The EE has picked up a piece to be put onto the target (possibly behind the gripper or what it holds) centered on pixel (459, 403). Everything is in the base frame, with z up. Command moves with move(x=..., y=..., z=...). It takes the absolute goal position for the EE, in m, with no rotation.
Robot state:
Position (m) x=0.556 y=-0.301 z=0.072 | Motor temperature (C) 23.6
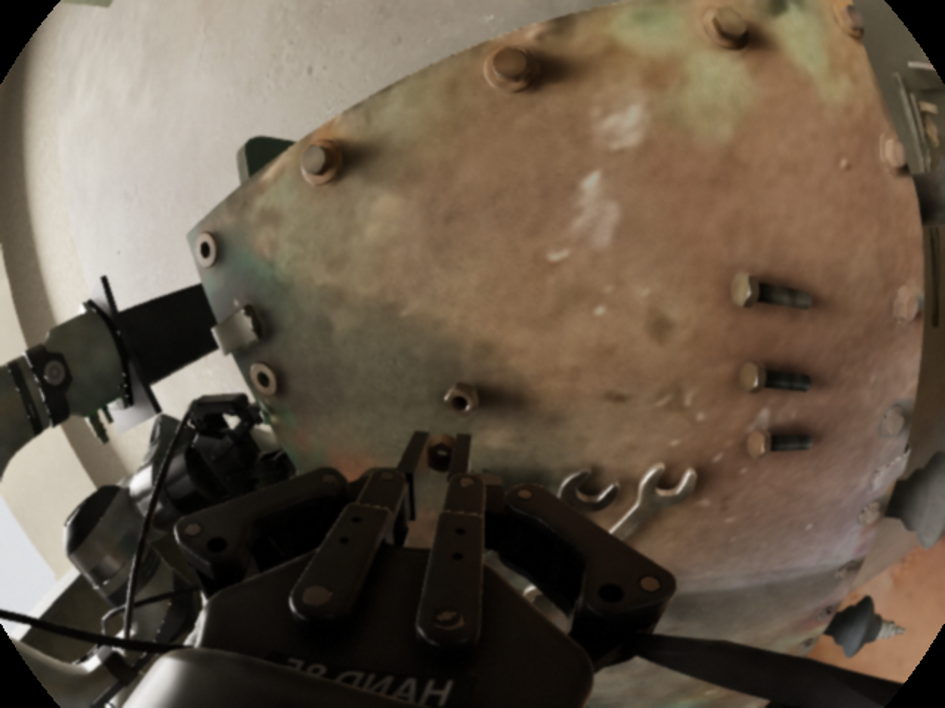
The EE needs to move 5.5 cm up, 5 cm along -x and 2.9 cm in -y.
move(x=0.506, y=-0.330, z=0.127)
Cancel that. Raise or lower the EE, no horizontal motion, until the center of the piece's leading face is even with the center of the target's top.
move(x=0.556, y=-0.301, z=0.046)
